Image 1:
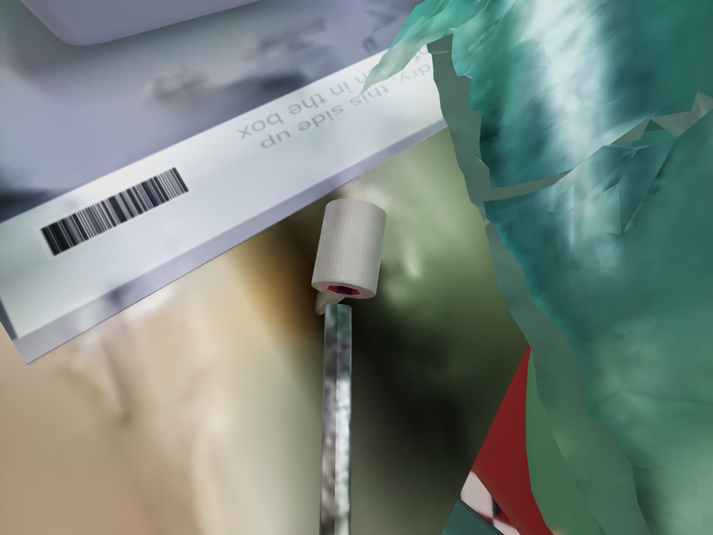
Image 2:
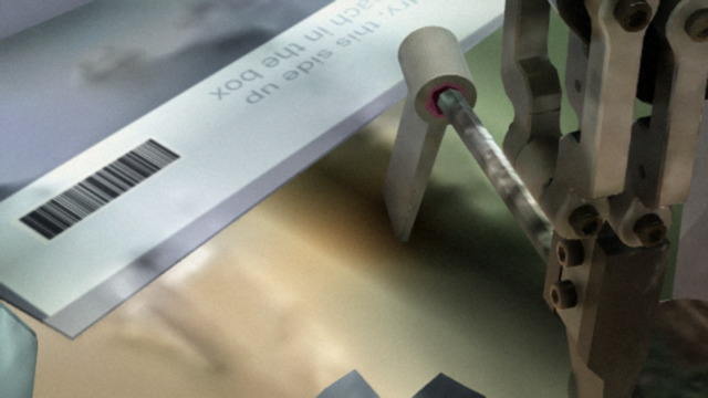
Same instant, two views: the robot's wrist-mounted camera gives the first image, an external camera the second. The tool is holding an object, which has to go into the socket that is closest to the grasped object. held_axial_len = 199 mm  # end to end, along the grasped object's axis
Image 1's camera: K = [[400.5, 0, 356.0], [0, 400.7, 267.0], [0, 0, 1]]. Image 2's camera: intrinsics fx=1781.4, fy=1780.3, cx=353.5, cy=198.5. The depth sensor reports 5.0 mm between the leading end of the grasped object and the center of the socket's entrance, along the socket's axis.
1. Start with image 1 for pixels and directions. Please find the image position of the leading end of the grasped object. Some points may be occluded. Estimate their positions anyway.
(338, 306)
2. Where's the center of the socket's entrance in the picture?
(343, 290)
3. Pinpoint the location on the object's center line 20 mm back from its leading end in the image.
(336, 393)
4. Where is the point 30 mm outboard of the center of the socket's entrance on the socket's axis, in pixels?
(322, 414)
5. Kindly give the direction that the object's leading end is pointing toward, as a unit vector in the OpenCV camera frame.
[0.01, -0.96, 0.27]
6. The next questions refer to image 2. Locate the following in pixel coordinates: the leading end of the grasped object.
(449, 98)
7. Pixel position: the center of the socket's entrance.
(445, 100)
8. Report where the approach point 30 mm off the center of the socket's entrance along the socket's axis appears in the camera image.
(472, 174)
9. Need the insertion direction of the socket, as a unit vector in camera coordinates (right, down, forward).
[-0.17, -0.64, 0.75]
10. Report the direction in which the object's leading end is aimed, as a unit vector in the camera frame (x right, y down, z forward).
[-0.32, -0.62, 0.72]
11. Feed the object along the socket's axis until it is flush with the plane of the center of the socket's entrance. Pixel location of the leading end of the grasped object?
(445, 87)
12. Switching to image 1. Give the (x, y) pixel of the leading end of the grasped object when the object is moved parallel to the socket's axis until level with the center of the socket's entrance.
(341, 286)
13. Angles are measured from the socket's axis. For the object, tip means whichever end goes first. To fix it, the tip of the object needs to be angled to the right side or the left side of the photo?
It needs to be angled to the right side.
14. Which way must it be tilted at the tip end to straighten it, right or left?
right
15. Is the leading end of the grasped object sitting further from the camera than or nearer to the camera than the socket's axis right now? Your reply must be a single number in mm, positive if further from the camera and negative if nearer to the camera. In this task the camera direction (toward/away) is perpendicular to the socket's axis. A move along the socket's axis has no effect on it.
-4.3
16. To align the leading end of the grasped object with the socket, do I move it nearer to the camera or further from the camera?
further
